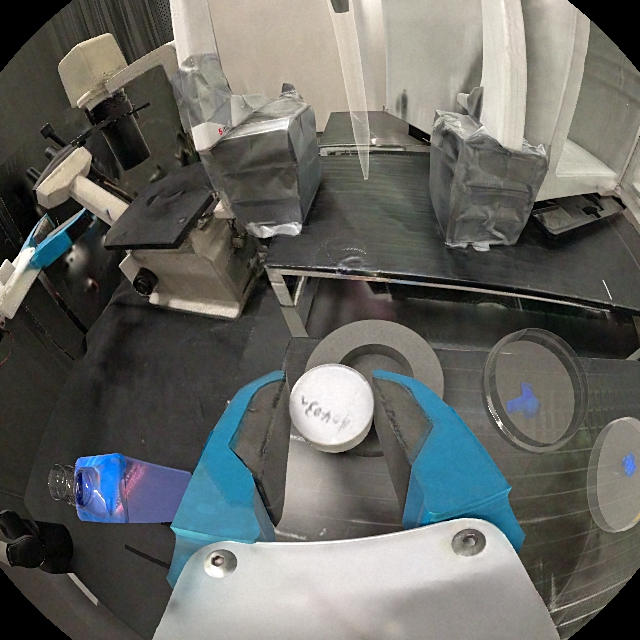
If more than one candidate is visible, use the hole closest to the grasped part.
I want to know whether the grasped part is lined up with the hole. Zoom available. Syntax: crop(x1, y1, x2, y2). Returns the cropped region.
crop(150, 270, 430, 550)
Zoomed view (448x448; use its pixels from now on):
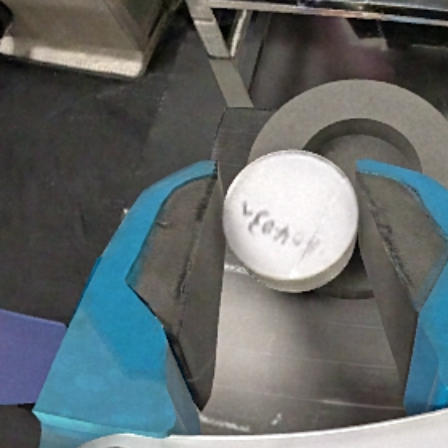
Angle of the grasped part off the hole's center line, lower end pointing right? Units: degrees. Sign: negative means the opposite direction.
-1
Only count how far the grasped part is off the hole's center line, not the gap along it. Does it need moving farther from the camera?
Yes.
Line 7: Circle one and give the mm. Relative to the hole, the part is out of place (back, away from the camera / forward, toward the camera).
Forward, toward the camera, 20.3 mm
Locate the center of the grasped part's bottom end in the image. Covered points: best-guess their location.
[294, 231]
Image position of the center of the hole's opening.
[358, 175]
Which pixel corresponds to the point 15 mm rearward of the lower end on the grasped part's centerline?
[291, 219]
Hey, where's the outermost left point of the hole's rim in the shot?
[294, 179]
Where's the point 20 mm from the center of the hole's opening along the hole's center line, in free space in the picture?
[361, 151]
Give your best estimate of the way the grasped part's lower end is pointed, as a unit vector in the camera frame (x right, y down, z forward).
[0.11, 0.53, 0.84]
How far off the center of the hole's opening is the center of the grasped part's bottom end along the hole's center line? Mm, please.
4.7 mm
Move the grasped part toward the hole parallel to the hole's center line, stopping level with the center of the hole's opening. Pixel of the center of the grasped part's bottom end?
[295, 234]
